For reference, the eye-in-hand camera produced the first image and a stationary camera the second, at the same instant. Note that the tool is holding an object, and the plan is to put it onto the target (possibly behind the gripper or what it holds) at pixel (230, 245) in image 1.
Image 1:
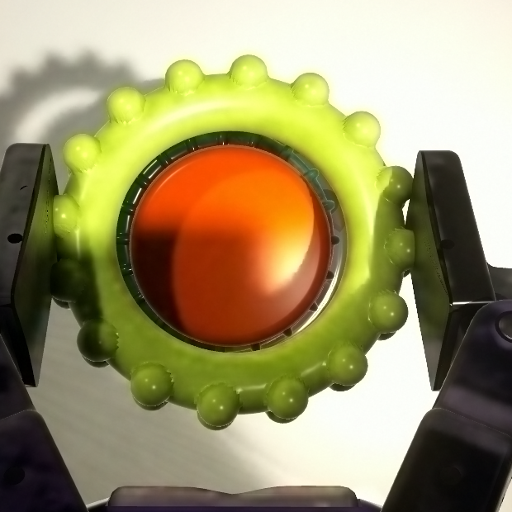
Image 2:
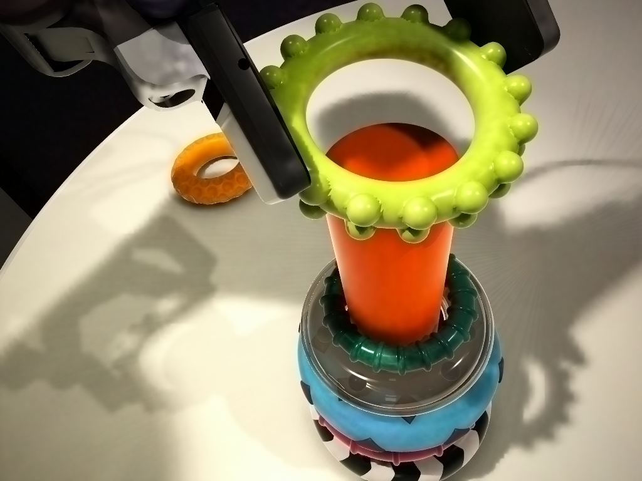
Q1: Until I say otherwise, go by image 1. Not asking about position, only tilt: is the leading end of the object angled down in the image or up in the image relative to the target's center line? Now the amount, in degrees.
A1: down, 14.6 degrees
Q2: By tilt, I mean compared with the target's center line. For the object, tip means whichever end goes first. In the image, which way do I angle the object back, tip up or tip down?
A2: Tip up
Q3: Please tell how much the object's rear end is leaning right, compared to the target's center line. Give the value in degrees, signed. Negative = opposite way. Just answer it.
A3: 0.7
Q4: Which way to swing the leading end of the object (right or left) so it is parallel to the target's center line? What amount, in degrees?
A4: right, 0.7 degrees
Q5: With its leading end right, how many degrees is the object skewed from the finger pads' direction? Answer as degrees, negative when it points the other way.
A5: -0.4
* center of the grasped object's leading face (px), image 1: [231, 247]
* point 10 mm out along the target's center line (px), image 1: [231, 247]
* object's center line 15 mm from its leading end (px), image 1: [233, 228]
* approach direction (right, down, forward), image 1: [-0.04, 0.00, 1.00]
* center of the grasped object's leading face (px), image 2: [386, 133]
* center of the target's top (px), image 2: [387, 162]
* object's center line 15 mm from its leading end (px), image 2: [394, 91]
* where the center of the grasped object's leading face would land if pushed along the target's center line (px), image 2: [387, 161]
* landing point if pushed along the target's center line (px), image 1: [231, 246]
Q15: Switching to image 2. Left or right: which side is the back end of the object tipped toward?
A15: Right
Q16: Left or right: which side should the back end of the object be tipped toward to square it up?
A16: Left
